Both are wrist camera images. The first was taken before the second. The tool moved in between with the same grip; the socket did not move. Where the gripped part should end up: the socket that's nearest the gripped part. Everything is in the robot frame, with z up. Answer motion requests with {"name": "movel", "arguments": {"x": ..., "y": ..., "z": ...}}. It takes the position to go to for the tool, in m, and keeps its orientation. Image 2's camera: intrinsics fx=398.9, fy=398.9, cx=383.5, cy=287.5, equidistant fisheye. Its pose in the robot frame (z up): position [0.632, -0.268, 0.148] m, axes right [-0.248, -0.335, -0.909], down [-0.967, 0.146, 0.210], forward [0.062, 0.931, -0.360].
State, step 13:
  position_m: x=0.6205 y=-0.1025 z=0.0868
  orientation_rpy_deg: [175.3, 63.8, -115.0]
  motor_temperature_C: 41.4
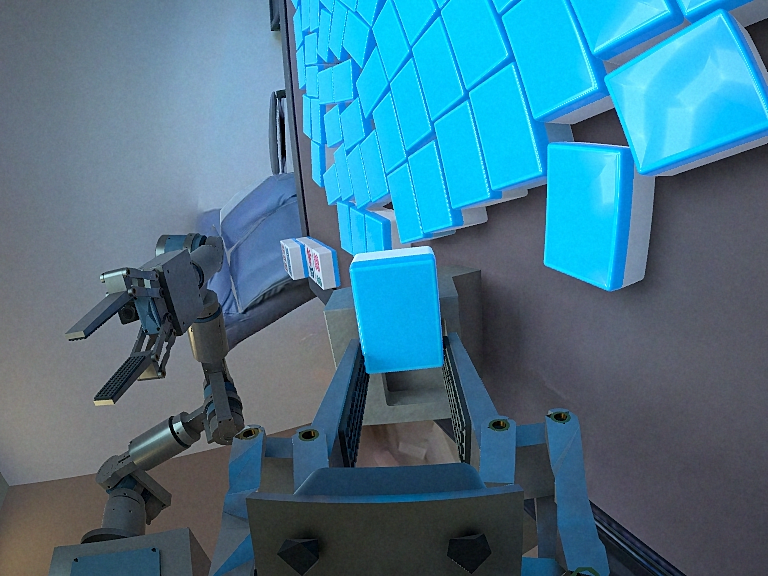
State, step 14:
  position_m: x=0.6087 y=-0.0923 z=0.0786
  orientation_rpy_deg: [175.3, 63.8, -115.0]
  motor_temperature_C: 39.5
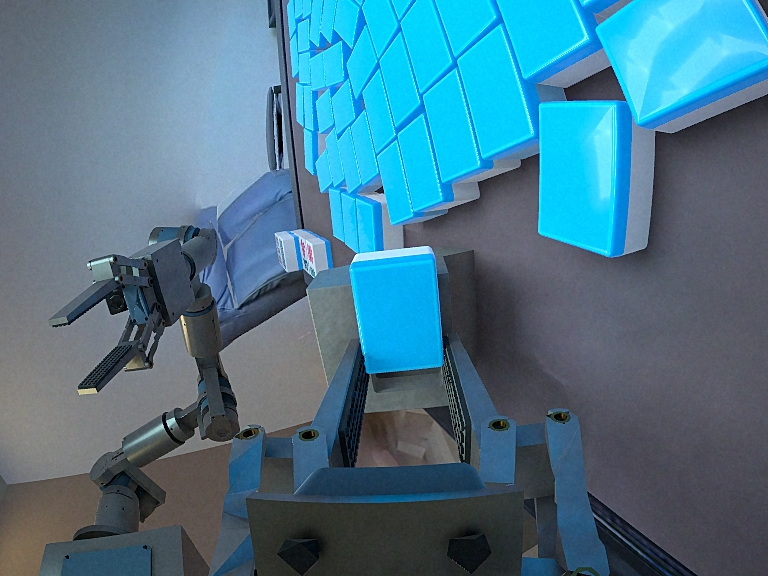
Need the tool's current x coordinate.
0.6087
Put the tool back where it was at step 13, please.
{"name": "movel", "arguments": {"x": 0.6205, "y": -0.1025, "z": 0.0868}}
